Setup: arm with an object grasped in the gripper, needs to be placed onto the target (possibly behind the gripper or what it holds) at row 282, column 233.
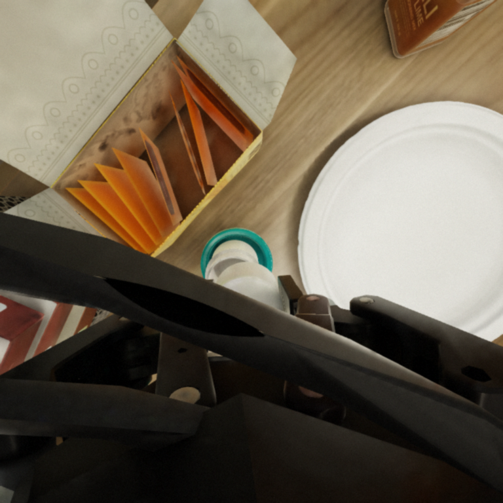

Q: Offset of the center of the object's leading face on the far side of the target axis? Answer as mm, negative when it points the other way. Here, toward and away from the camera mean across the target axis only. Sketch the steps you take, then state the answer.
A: Leading end at (246, 291), target at (233, 282)
Gap along the axis ≈ 9.4 mm
Pushed straight on, it lands at (246, 285)
Its miss has a component of 2.0 px away from the camera
Scale that way ≈ 1.75 px/mm
Offset = 2.0 / 1.75 = 1.1 mm
Final answer: 1.1

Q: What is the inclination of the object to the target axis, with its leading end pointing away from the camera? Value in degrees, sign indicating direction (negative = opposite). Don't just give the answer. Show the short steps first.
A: Leading end at (246, 291)
10 mm back along its center line: (246, 300)
If it were straight, that would be at (246, 298)
The difference has a component of 2.5 px away from the camera
At about 1.96 px/mm, that's 2.5 / 1.96 = 1.3 mm
Its back end leans asin(1.3 / 10) = 7° that way, so its leading end points toward the camera
Final answer: -7

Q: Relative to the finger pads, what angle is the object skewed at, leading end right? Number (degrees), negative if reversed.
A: 0
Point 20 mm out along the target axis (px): (231, 295)
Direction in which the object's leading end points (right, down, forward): [-0.04, -0.32, 0.95]
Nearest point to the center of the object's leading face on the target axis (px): (232, 288)
